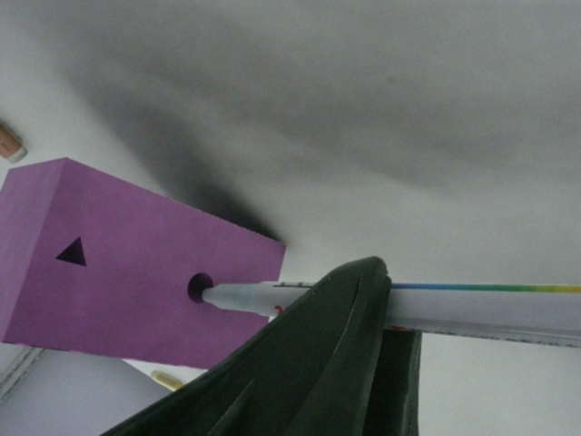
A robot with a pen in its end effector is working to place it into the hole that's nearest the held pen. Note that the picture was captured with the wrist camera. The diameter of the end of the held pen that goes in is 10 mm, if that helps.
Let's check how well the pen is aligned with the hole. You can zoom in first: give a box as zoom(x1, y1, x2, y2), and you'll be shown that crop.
zoom(180, 230, 290, 340)
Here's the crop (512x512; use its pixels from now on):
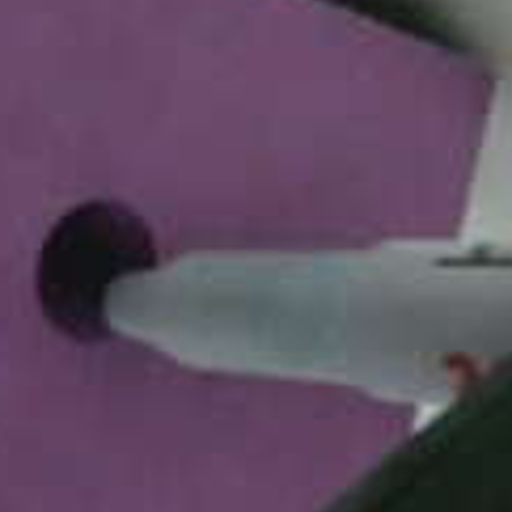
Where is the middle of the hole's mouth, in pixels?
[97, 271]
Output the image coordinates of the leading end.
[97, 302]
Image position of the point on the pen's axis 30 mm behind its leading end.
[363, 318]
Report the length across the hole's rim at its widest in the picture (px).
147 px
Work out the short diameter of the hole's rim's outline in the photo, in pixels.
119 px
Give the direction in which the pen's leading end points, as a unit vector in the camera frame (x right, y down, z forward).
[-0.70, 0.08, 0.71]
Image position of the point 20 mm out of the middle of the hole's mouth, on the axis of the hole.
[266, 304]
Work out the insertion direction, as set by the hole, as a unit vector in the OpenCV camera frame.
[-0.70, -0.01, 0.72]
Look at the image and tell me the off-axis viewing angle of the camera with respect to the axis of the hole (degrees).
34.8°
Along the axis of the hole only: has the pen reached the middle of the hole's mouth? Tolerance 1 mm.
yes
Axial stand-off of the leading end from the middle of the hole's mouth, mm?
0.4 mm
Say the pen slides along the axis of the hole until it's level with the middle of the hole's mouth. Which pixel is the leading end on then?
[94, 302]
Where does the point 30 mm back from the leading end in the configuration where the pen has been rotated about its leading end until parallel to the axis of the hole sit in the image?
[363, 360]
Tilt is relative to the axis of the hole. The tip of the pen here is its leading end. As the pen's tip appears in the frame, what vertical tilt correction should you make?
Tip tilted up
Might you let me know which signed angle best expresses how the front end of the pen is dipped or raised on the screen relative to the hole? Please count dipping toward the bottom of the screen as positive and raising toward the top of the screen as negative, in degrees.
+5.0°
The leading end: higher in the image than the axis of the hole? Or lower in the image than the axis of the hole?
lower
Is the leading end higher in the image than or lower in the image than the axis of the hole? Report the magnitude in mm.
lower, 2.3 mm
